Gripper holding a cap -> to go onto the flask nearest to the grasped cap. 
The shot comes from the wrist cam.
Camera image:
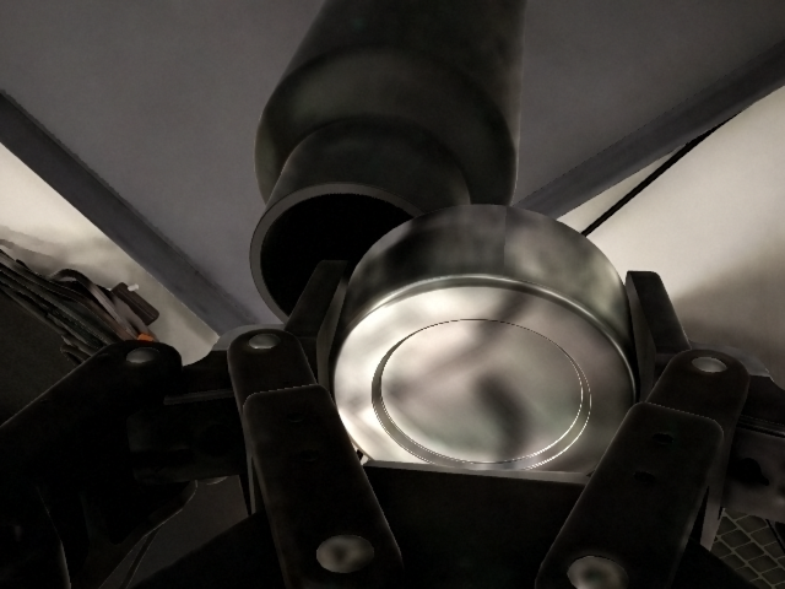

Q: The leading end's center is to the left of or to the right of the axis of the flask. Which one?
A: Right
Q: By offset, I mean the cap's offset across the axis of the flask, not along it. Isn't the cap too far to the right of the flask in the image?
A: Yes
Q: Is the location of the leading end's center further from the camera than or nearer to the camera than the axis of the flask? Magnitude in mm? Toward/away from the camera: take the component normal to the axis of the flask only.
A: 10.7 mm nearer
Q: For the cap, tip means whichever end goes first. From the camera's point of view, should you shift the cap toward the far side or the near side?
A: The far side
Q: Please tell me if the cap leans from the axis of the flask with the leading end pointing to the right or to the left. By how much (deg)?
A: 1° left
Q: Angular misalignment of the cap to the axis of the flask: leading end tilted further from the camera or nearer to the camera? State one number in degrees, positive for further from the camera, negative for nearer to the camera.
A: 0
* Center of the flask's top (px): (353, 274)
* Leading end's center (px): (484, 322)
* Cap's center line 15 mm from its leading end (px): (481, 373)
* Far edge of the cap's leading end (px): (459, 418)
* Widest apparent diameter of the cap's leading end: 286 px
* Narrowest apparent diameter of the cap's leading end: 217 px
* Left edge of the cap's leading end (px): (345, 297)
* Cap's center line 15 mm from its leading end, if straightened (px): (480, 373)
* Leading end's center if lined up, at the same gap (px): (337, 334)
